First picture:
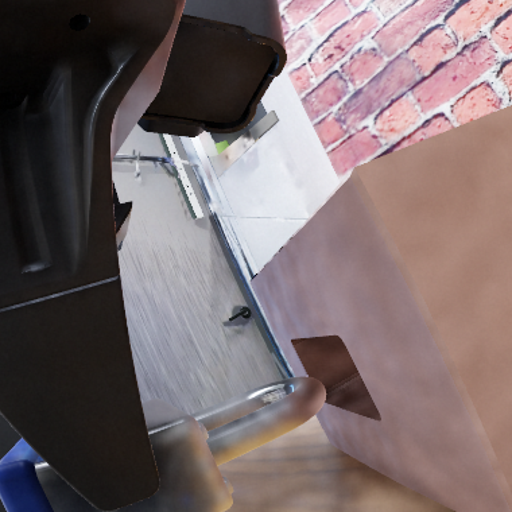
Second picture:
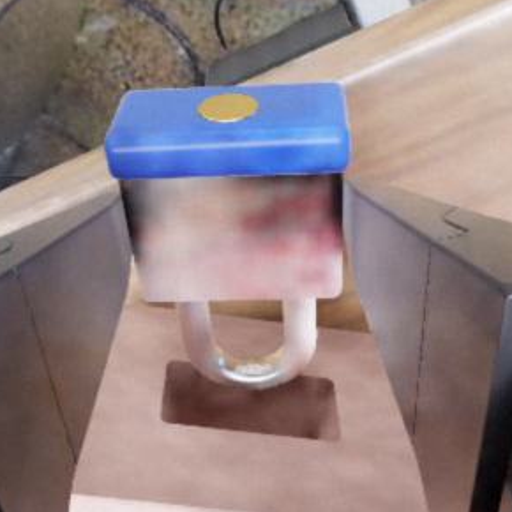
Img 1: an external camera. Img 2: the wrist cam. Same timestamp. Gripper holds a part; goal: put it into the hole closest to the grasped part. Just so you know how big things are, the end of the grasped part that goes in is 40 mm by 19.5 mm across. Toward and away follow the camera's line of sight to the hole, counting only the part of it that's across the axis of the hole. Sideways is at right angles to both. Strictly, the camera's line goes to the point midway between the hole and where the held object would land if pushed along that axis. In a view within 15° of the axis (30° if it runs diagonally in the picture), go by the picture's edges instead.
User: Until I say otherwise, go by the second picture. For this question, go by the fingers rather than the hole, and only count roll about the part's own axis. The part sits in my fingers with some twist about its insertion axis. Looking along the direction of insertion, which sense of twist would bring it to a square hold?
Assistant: Counterclockwise
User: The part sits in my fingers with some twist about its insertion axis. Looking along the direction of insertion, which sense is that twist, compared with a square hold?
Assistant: Clockwise
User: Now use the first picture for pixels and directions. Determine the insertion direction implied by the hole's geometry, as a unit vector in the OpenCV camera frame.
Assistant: [0.87, -0.34, 0.35]
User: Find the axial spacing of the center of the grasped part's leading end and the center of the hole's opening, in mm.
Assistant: 4.0
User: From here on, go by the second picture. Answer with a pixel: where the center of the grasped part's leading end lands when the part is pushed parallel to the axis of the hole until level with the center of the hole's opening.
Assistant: (250, 397)
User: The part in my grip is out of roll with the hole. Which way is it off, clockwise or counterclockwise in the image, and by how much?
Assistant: Clockwise, by 2°.
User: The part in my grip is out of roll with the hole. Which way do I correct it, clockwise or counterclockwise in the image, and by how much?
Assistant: Counterclockwise, by 2°.
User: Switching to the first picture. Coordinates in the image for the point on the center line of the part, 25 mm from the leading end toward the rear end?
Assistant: (224, 427)
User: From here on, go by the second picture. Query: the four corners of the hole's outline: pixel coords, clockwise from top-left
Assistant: (167, 359), (333, 378), (341, 442), (158, 422)
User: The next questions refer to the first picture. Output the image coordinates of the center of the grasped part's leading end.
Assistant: (315, 384)
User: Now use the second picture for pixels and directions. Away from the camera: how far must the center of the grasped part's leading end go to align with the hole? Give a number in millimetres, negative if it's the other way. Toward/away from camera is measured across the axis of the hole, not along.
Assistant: -0.5
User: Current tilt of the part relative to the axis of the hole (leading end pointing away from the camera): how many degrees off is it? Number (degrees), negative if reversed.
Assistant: 6
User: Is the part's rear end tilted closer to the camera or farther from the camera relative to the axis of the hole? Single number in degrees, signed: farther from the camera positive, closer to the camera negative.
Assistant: -6
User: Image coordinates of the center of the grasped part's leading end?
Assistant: (252, 385)
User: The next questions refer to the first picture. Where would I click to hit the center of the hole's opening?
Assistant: (328, 374)
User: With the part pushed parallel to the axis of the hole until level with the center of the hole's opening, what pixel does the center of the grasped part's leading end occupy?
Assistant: (329, 376)
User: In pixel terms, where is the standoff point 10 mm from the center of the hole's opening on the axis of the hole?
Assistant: (293, 393)
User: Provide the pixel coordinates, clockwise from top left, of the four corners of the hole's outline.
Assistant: (289, 339), (339, 334), (384, 422), (320, 401)
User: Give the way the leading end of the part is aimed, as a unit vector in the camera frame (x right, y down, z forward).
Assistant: [0.83, -0.19, 0.52]
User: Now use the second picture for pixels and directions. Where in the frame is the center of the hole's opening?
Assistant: (251, 399)
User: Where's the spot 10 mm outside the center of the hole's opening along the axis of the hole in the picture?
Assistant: (257, 367)
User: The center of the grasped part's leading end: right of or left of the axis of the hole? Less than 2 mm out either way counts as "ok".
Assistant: ok
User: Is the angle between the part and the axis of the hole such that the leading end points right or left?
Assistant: right
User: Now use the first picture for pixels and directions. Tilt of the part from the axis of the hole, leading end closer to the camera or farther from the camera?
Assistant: farther
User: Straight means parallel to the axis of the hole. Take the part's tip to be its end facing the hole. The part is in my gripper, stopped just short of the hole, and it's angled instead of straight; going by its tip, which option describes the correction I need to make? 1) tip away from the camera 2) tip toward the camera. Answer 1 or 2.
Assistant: 2
